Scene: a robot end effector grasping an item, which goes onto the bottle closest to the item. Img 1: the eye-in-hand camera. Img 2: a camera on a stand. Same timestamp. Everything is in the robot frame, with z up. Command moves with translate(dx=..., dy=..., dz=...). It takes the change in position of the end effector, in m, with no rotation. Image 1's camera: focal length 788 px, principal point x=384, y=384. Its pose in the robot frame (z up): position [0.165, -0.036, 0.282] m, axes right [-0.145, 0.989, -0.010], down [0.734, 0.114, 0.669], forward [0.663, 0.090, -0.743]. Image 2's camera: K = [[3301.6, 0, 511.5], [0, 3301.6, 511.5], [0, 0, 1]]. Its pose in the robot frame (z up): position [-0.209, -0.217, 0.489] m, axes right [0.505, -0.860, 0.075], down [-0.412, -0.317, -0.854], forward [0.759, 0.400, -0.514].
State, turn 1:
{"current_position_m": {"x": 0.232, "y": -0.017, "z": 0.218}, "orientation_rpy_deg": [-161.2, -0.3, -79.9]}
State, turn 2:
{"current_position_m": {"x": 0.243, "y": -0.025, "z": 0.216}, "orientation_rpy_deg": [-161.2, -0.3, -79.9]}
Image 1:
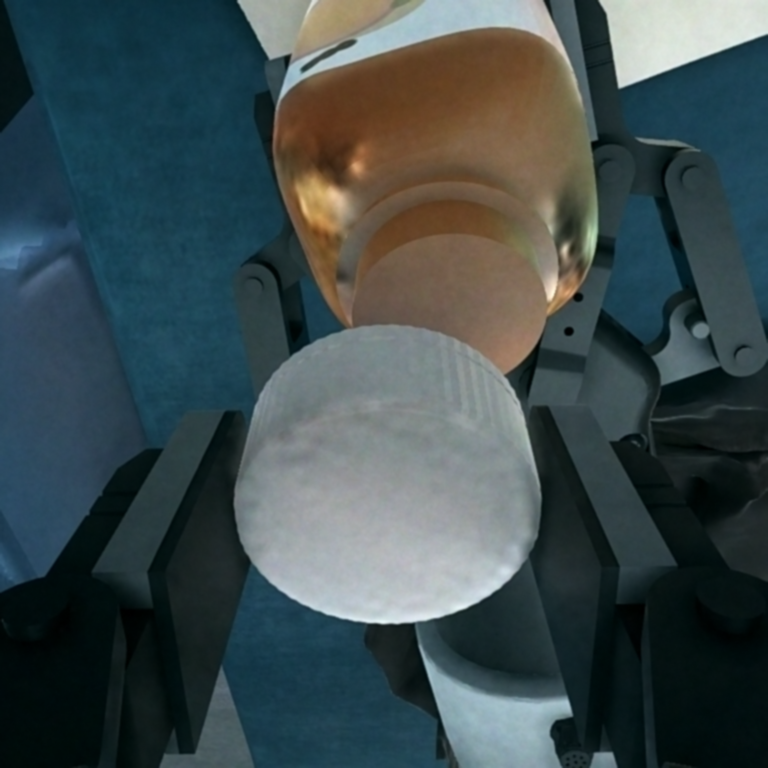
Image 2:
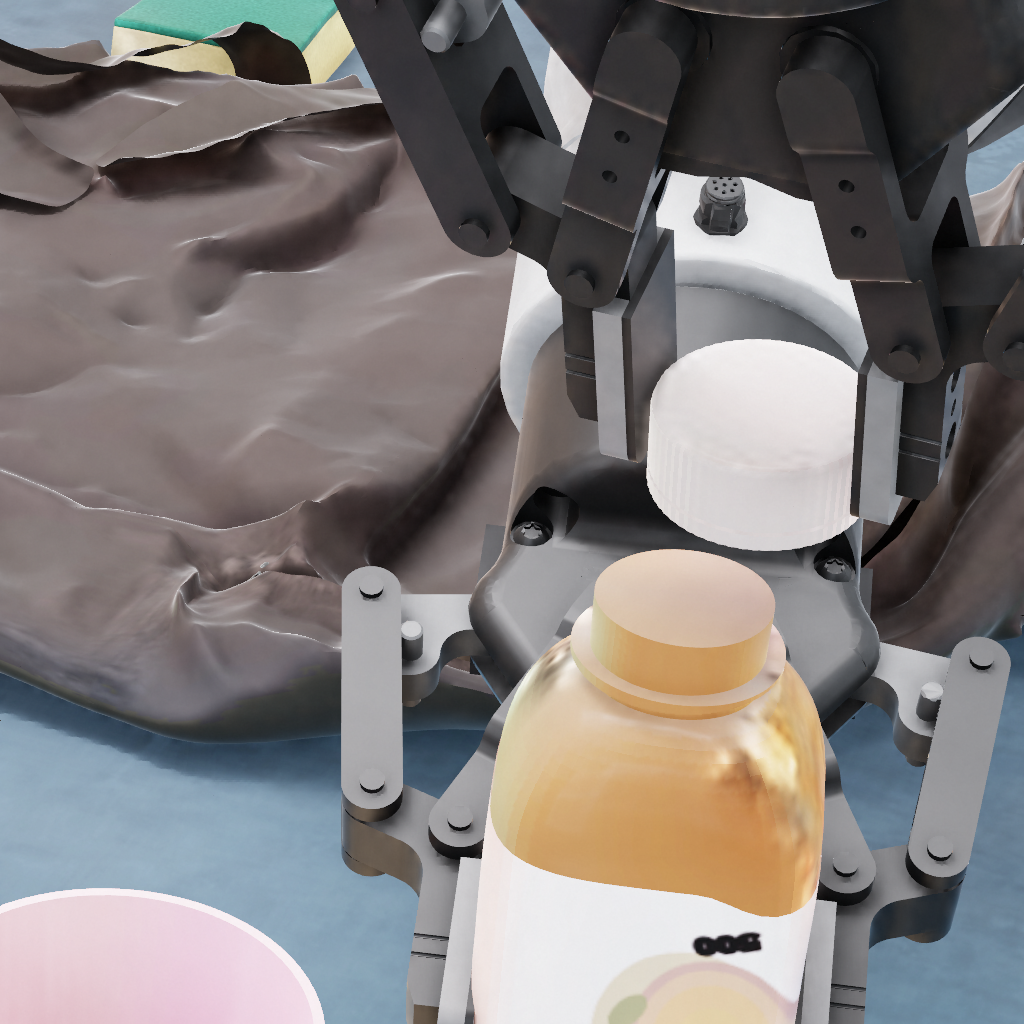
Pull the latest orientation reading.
[-161.2, -0.3, -79.9]
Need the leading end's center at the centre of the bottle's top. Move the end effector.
translate(dx=-0.004, dy=0.009, dz=-0.025)
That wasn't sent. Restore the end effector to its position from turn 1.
translate(dx=-0.011, dy=0.008, dz=0.002)
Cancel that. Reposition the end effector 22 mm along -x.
translate(dx=-0.022, dy=0.000, dz=0.000)
